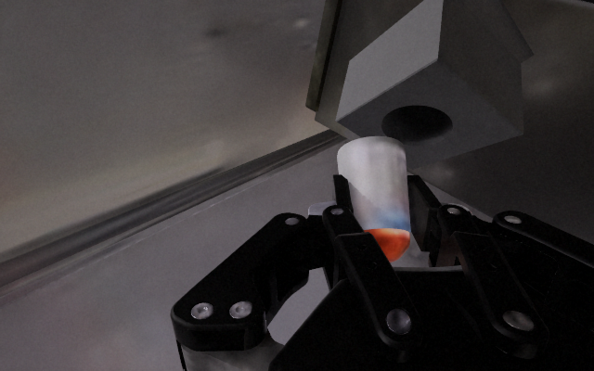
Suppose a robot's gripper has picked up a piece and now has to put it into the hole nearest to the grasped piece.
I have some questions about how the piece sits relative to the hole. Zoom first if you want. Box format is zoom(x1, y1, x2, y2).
zoom(270, 0, 530, 260)
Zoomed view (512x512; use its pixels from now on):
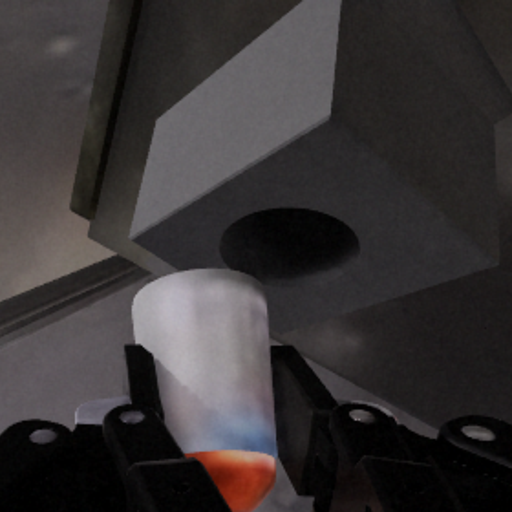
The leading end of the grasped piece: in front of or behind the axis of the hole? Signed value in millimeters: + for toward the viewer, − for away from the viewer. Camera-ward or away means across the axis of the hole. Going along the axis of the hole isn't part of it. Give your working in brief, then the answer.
Leading end at (196,299), hole at (286,251)
Gap along the axis ≈ 18.1 mm
Pushed straight in, it lands at (206,244)
Its miss has a component of 0.9 px away from the viewer
Scale that way ≈ 2.18 px/mm
Offset = 0.9 / 2.18 = 0.4 mm
=> -0.4
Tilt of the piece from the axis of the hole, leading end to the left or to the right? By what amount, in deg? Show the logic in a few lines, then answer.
Leading end at (196,299)
30 mm back along its center line: (206,404)
If it were straight, that would be at (179,399)
The difference has a component of 27.8 px to the right
At about 4.04 px/mm, that's 27.8 / 4.04 = 6.9 mm
Its rear end leans asin(6.9 / 30) = 13° that way, so its leading end points to the left
=> Left, 13°
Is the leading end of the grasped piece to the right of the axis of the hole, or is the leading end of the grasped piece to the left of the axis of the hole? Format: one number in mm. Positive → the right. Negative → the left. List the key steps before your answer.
Leading end at (196,299), hole at (286,251)
Gap along the axis ≈ 18.1 mm
Pushed straight in, it lands at (206,244)
Its miss has a component of 80.3 px to the left
Scale that way ≈ 3.74 px/mm
Offset = 80.3 / 3.74 = 21.5 mm
=> -21.5
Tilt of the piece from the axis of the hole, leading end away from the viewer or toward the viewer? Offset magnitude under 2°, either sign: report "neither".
Toward
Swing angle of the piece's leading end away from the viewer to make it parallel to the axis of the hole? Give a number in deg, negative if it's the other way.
5
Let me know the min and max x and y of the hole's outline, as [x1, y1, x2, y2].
[219, 207, 359, 287]
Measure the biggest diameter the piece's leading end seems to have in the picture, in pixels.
133 px
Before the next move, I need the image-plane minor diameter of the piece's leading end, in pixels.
58 px
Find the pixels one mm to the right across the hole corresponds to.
3.9
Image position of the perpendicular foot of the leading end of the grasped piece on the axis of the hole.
(280,307)
